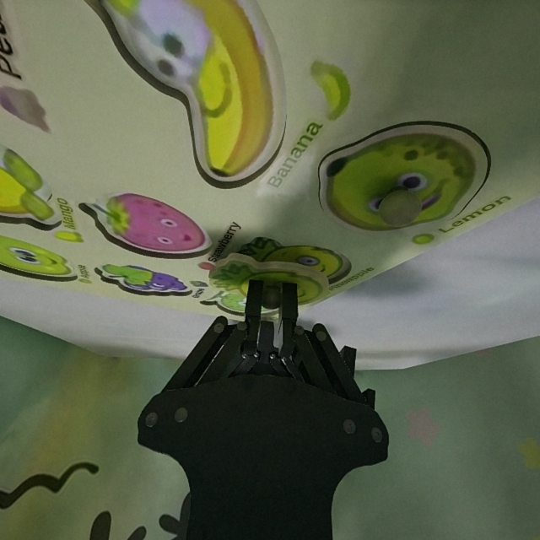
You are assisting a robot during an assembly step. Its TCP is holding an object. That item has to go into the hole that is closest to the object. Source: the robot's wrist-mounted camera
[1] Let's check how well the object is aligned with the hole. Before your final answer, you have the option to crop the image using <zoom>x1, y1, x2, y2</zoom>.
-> <zoom>90, 80, 410, 400</zoom>
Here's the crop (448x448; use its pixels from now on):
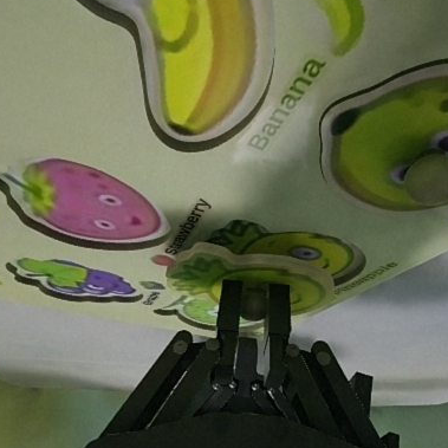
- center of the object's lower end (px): x=250, y=280

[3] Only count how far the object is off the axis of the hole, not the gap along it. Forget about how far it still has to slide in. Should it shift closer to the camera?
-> Yes

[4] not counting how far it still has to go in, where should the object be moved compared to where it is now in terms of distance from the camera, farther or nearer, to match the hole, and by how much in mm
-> nearer, 2 mm
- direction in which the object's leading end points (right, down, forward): [0.06, -0.89, 0.46]

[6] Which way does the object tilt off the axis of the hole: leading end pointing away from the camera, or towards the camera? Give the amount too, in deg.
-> away, 1°
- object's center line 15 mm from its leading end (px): x=248, y=318
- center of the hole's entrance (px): x=281, y=262
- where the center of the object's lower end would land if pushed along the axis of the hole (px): x=251, y=264
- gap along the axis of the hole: 7 mm

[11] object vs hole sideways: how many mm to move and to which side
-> 11 mm, right

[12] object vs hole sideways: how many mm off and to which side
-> 11 mm, left
